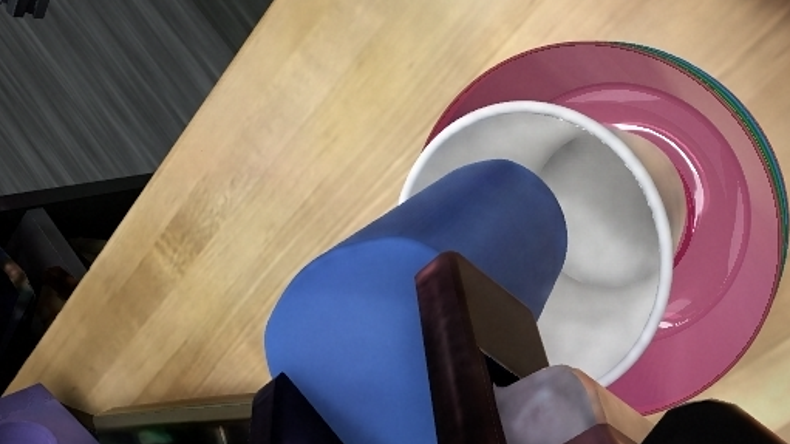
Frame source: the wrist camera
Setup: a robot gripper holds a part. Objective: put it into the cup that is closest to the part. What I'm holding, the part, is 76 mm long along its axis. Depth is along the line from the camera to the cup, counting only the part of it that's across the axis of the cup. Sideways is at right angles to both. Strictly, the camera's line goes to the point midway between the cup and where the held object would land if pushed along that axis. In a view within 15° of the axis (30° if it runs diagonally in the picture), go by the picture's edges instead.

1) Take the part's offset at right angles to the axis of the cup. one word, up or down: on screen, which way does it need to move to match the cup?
down

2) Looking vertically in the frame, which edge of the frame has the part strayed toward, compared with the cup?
The top edge

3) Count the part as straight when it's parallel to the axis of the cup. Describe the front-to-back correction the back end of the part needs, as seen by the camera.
Leaning away from the camera

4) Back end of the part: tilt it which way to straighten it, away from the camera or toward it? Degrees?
Away from the camera, 9°

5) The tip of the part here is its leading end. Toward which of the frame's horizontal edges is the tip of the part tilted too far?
Toward the top edge

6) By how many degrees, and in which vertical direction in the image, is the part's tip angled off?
8° up
